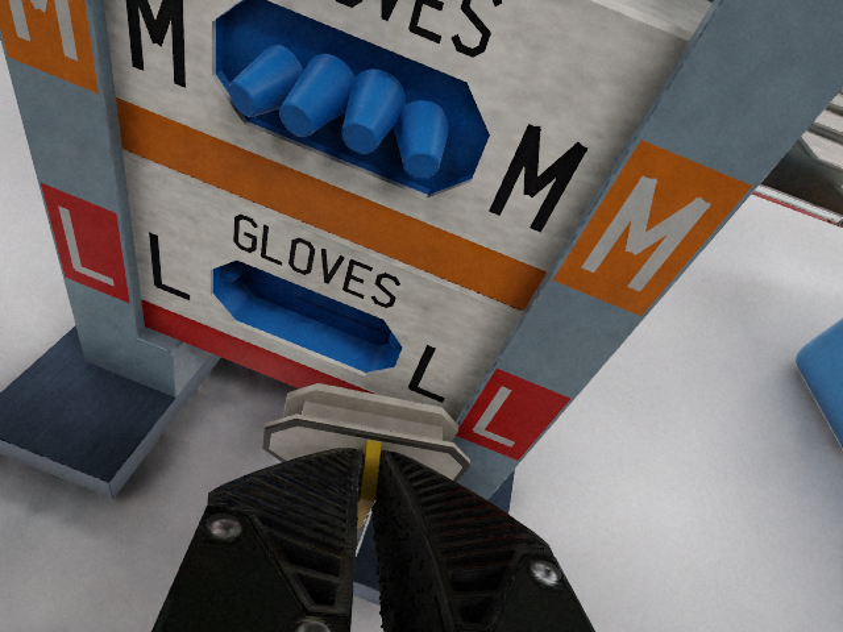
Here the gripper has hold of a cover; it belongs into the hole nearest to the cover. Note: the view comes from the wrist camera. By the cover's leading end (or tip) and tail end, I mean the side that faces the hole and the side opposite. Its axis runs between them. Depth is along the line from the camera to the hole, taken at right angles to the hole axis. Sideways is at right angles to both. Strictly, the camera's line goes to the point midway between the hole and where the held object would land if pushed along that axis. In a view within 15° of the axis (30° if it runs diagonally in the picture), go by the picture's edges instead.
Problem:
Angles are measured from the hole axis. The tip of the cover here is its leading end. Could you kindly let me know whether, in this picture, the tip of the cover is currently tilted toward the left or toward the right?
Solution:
The tip is tilted toward the left.

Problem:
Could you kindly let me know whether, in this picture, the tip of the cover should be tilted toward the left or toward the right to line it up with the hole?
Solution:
The tip should be tilted toward the right.

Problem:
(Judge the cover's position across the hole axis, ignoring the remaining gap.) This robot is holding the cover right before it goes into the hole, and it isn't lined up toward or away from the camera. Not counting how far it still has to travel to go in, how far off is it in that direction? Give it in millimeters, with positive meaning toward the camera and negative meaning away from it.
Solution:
-12.3 mm

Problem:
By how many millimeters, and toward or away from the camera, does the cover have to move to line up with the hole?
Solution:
12.3 mm toward the camera.

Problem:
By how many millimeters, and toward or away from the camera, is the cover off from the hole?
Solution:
12.3 mm away from the camera.

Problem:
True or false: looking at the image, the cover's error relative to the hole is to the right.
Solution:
True

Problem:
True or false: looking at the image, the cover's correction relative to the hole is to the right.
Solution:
False
